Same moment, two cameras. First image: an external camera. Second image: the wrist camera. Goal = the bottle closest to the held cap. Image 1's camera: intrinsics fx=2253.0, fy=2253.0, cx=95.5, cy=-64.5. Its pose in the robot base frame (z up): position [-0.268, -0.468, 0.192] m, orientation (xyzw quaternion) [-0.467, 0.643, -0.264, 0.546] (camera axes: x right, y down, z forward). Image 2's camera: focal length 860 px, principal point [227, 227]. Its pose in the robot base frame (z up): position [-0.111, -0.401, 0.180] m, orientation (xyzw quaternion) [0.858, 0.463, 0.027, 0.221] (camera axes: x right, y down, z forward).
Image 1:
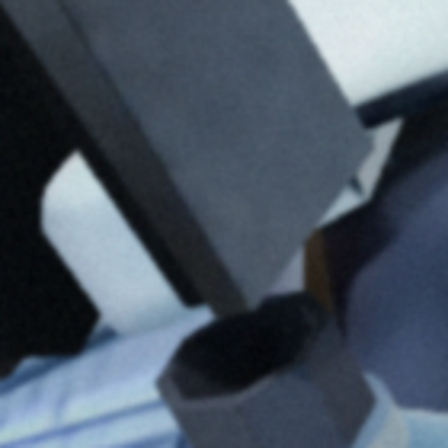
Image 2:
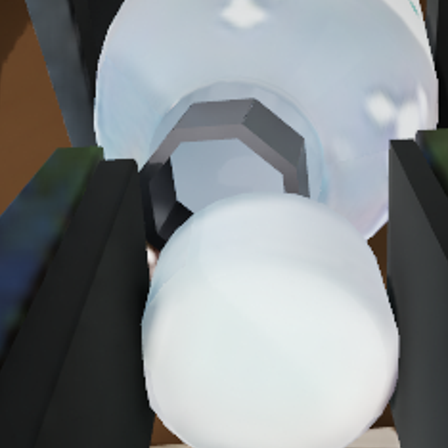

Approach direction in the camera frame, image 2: [0.16, -0.40, 0.90]
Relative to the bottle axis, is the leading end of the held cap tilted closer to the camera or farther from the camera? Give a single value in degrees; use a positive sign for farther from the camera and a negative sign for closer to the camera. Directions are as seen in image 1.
-5
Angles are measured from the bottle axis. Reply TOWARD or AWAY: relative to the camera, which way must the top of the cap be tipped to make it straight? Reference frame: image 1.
TOWARD
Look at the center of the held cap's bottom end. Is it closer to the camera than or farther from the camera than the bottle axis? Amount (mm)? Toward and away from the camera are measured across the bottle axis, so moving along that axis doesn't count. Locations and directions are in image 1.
Farther, 8.9 mm
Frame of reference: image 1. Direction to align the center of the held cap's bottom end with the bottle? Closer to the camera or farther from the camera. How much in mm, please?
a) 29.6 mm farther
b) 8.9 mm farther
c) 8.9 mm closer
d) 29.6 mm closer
c
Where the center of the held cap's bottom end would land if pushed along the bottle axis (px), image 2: [272, 275]
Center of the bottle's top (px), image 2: [218, 206]
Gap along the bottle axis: 5.1 mm
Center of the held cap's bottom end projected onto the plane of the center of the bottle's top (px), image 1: [235, 302]
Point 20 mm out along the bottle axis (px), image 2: [174, 305]
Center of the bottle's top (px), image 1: [242, 348]
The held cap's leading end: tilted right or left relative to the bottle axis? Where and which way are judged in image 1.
Right
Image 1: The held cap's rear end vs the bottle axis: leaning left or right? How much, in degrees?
Left, 6 degrees
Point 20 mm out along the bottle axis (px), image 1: [138, 159]
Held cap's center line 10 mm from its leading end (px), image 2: [267, 354]
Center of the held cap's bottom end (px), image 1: [210, 256]
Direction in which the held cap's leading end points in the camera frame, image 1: [0.55, 0.81, 0.19]
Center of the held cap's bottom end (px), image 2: [266, 299]
